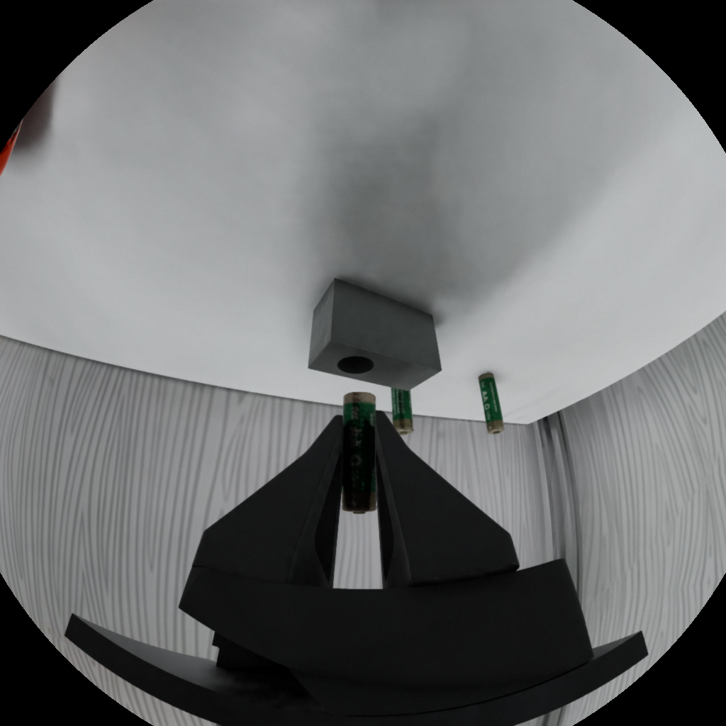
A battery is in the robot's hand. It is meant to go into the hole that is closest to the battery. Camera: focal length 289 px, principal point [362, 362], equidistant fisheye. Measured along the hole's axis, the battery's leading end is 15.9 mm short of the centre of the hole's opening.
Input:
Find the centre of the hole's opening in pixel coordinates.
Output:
[355, 365]
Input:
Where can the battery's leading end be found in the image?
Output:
[359, 395]
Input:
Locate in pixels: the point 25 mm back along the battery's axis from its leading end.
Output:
[359, 452]
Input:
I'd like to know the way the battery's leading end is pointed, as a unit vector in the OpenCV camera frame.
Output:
[0.00, -0.92, 0.39]
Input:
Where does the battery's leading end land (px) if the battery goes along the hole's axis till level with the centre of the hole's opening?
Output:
[359, 363]
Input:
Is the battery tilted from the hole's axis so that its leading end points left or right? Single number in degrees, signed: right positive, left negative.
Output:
1
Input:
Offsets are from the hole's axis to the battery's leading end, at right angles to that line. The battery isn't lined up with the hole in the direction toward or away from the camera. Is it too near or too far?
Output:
Too near
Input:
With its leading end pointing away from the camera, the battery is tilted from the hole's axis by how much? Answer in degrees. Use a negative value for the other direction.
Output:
-6
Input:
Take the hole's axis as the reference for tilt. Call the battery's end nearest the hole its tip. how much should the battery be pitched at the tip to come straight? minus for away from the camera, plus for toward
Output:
-6°
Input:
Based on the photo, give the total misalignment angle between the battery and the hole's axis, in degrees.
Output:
6
